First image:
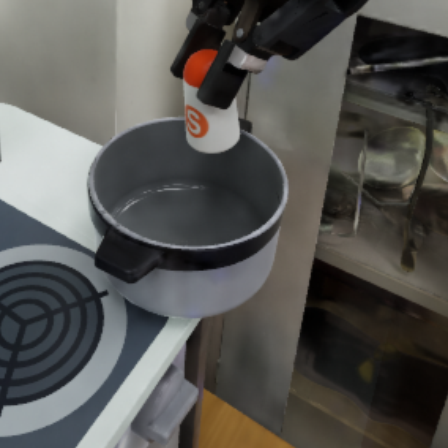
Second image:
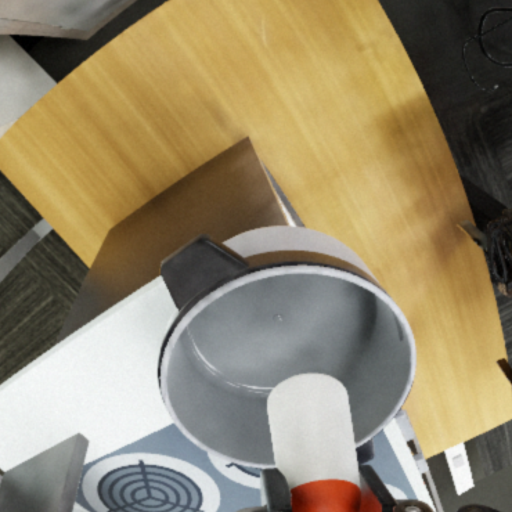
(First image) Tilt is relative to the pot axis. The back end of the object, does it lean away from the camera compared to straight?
No

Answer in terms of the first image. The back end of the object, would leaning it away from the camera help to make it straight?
Yes

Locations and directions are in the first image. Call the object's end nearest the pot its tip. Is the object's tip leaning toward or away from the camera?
It's leaning away from the camera.

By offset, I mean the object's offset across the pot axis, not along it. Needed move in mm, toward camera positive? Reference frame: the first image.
6.1 mm

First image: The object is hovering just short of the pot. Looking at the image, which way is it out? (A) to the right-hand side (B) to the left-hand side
A

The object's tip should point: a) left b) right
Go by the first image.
a
